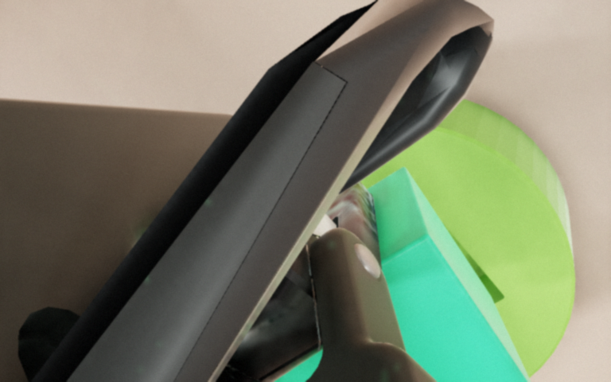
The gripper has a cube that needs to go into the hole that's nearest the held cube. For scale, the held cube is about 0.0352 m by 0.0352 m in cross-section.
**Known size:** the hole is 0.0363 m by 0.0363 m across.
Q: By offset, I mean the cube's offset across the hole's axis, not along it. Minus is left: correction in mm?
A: 6 mm

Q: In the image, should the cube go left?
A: No

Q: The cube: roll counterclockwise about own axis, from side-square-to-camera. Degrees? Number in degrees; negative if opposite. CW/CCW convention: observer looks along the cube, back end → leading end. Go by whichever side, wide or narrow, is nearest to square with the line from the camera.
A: 25.6

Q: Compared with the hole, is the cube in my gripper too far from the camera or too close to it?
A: It's too close to the camera.

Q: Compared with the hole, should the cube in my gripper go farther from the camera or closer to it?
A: It should go farther from the camera.

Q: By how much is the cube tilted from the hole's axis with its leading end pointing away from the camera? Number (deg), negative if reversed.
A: 7.4

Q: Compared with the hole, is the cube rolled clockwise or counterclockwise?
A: Clockwise

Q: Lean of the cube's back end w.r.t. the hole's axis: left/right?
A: Right

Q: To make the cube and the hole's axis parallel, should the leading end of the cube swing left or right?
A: Right
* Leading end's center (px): (377, 275)
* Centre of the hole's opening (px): (402, 278)
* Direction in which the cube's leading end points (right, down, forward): [0.04, -0.33, 0.94]

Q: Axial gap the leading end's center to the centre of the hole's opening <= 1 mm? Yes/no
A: No
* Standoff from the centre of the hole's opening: 27 mm
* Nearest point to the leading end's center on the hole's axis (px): (378, 336)
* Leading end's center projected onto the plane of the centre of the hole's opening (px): (401, 223)
